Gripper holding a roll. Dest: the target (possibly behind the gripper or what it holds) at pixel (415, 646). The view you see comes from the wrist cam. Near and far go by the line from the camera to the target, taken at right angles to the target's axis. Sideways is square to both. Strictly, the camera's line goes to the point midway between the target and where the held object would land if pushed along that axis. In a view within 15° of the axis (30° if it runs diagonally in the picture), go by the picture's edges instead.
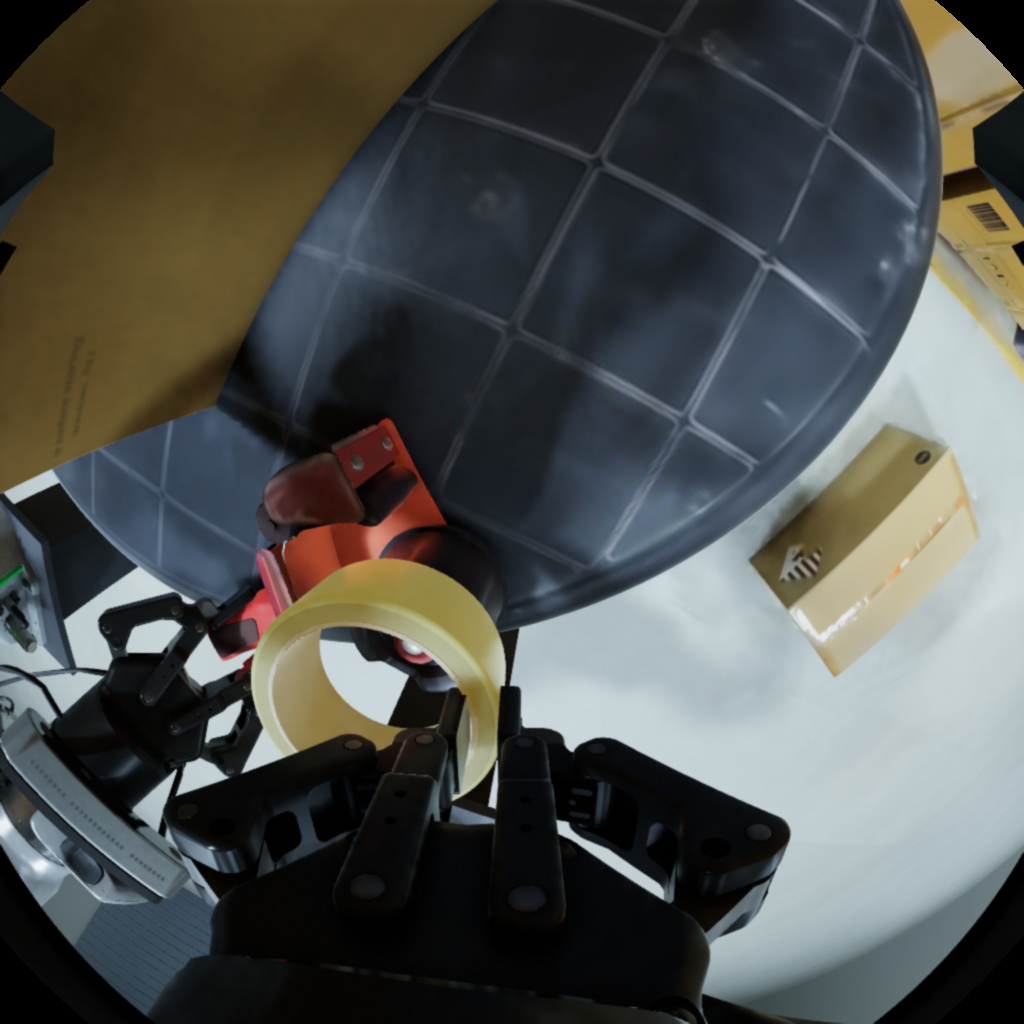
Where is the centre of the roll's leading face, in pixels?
(397, 661)

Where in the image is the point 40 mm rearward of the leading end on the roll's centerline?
(373, 708)

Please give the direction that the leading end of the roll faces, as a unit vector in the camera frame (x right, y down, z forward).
[0.01, -0.16, 0.99]

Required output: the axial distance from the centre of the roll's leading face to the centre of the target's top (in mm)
17.2 mm

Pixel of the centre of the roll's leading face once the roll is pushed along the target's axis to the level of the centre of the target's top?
(408, 639)

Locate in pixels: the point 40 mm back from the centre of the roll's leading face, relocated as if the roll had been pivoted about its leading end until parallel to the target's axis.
(366, 723)

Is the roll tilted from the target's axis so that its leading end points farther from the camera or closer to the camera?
farther

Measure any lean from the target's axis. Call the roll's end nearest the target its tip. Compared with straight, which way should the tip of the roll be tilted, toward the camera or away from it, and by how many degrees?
Toward the camera, 13°

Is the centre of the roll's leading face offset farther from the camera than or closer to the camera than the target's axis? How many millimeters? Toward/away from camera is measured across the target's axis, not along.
closer, 2.6 mm

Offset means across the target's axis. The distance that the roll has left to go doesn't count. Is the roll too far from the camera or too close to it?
Too close to the camera, by 2.6 mm.

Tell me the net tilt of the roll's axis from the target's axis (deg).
13°
